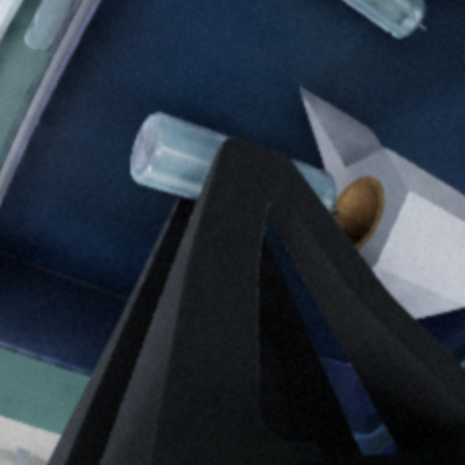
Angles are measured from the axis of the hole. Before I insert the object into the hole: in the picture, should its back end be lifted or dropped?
Lifted

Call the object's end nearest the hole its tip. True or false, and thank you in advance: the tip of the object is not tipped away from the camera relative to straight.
False

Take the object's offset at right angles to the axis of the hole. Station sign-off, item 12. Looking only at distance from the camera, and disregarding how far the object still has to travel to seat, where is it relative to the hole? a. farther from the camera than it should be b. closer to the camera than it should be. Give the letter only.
a
